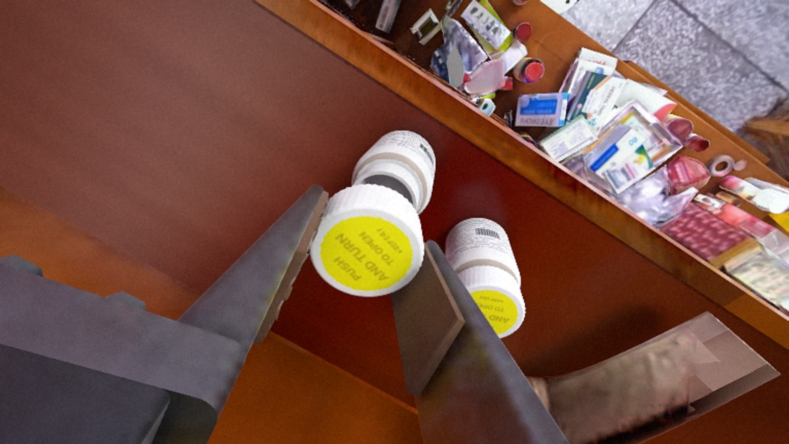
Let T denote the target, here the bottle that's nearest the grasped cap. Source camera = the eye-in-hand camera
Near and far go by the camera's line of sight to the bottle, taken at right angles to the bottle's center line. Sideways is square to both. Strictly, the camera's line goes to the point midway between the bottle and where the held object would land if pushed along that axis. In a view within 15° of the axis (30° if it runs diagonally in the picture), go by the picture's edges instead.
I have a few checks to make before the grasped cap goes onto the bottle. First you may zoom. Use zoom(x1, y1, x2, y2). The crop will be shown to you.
zoom(280, 120, 480, 320)
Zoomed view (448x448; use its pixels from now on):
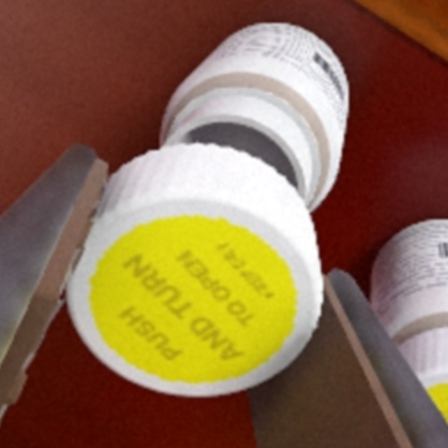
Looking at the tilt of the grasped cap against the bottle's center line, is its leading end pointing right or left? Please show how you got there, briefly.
Leading end at (200, 249)
10 mm back along its center line: (196, 285)
If it were straight, that would be at (184, 281)
The difference has a component of 12.1 px right
At about 6.7 px/mm, that's 12.1 / 6.7 = 1.8 mm
Its tail end leans asin(1.8 / 10) = 10° that way, so its leading end points left
=> Left
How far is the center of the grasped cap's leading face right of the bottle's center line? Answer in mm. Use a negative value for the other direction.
0.3
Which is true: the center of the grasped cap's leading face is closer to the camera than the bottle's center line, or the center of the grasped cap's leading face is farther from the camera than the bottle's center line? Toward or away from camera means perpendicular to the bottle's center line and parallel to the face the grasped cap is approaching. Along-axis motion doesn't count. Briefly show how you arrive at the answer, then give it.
Leading end at (200, 249), bottle at (228, 189)
Gap along the axis ≈ 28.6 mm
Pushed straight on, it lands at (233, 182)
Its miss has a component of 8.6 px closer to the camera
Scale that way ≈ 4.54 px/mm
Offset = 8.6 / 4.54 = 1.9 mm
=> Closer
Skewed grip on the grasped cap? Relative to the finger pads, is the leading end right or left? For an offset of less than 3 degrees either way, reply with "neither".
neither
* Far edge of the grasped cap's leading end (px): (158, 332)
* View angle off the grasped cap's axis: 32 degrees
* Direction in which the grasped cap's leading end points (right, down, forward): [-0.01, -0.51, 0.86]
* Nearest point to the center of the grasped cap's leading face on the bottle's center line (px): (194, 257)
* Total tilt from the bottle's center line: 10 degrees
